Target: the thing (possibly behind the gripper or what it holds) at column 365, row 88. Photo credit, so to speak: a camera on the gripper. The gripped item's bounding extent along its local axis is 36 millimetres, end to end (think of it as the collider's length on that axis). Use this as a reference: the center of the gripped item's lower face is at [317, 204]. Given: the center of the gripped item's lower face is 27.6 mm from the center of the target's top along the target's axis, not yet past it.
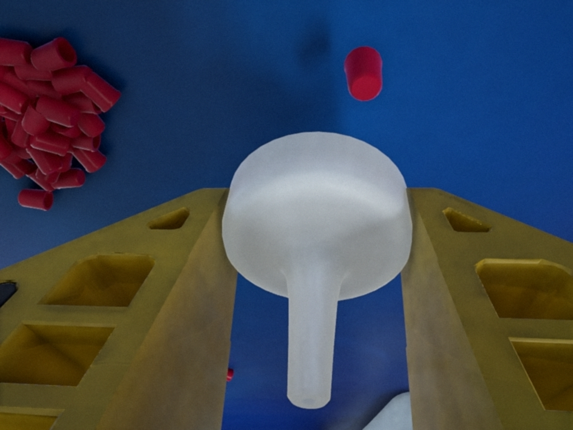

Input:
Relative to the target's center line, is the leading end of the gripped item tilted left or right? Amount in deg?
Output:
1° right
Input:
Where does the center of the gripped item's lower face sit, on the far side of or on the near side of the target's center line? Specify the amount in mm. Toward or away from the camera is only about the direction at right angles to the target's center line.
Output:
5.9 mm to the far side
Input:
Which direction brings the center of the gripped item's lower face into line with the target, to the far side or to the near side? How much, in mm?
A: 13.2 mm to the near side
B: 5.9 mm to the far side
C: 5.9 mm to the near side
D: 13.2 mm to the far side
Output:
C
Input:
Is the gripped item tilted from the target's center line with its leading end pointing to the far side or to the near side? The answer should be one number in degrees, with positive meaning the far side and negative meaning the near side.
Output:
2
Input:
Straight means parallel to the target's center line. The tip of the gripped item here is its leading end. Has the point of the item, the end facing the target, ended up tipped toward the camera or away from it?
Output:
Away from it
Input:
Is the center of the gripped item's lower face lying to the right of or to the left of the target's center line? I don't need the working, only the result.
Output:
Left
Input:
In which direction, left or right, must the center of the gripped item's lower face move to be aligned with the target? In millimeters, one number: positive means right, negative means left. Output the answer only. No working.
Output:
10.2
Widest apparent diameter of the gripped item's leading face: 177 px
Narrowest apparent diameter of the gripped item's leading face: 128 px
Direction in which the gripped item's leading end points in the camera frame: [0.08, -0.71, 0.70]
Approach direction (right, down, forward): [0.06, -0.74, 0.67]
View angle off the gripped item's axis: 44°
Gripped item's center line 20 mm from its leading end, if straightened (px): [315, 298]
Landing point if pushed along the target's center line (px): [319, 115]
